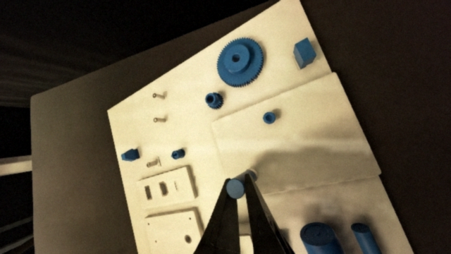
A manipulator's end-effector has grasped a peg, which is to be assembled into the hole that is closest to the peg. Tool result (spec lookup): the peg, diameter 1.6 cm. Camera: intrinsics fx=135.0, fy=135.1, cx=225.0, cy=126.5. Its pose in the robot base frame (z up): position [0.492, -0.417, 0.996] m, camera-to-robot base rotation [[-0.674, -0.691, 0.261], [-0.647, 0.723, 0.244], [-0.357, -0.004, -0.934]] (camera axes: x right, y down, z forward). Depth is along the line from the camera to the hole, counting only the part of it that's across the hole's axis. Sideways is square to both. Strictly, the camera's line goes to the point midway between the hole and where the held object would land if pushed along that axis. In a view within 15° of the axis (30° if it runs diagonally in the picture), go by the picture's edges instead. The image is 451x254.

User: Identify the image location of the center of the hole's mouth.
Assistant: (251, 175)
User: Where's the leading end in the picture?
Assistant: (249, 177)
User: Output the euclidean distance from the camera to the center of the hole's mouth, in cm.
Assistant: 17.9 cm
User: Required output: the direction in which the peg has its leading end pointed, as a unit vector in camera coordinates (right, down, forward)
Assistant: [0.41, 0.14, 0.90]
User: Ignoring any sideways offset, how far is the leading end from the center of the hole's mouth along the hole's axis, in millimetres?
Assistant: Hard to tell from this far: probably 0 to 19 mm. A closer look would settle it.
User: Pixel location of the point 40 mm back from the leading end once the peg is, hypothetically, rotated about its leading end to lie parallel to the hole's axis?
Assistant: (240, 192)
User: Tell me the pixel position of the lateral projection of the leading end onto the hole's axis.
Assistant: (249, 178)
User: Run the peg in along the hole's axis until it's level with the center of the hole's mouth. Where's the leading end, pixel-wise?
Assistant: (251, 174)
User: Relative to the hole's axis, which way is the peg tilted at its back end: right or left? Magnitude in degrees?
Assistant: left, 6 degrees
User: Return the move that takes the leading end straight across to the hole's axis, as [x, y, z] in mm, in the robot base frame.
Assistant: [-1.1, 1.4, 0.0]
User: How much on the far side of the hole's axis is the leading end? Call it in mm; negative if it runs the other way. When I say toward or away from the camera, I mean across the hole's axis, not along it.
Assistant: -1.6
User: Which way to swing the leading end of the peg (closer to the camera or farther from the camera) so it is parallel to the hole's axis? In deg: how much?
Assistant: closer, 5 degrees
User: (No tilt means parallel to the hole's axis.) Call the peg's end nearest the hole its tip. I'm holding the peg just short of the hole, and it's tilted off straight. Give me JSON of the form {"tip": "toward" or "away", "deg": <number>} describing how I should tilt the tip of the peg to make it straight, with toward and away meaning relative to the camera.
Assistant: {"tip": "toward", "deg": 5}
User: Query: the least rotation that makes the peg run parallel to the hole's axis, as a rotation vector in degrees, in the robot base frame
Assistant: [-3, -8, 0]
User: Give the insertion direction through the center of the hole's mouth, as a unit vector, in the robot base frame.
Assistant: [0.00, 0.00, -1.00]
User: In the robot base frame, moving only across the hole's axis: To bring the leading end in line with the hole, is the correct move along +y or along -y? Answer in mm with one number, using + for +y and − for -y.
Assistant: 1.4
